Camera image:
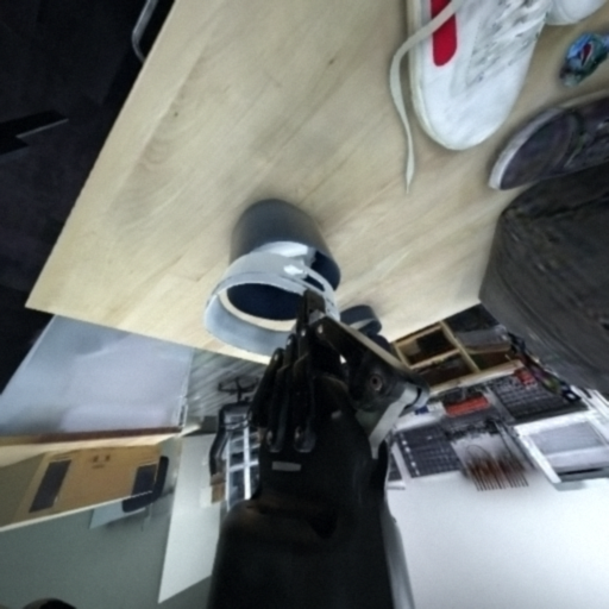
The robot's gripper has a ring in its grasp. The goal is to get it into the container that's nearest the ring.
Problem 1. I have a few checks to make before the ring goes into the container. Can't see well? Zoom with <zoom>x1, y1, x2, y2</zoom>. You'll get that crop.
<zoom>110, 120, 400, 410</zoom>
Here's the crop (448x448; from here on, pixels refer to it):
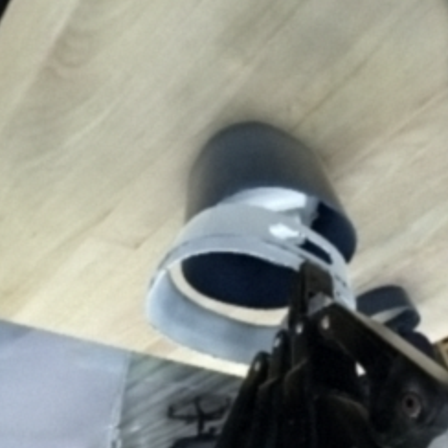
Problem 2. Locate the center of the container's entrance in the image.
(272, 261)
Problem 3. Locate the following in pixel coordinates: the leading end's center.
(257, 278)
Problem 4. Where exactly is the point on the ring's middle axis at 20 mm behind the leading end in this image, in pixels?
(254, 299)
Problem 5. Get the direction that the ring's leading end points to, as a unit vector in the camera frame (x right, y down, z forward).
[0.03, -0.77, 0.64]
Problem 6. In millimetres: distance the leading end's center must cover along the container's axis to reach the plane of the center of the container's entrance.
18.7 mm
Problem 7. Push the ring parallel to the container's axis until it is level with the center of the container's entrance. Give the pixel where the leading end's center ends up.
(255, 260)
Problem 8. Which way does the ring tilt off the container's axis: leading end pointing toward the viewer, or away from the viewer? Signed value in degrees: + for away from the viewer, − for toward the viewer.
2
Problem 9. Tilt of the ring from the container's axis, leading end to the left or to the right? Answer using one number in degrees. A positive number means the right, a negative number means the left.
13
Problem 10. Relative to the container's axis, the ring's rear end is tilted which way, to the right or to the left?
left
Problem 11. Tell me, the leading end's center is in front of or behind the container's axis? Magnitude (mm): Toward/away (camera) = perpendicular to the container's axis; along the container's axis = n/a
Can't tell exactly from this view: probably between 6.0 mm in front and 4.0 mm behind. I'd look again from closer, or from another side.
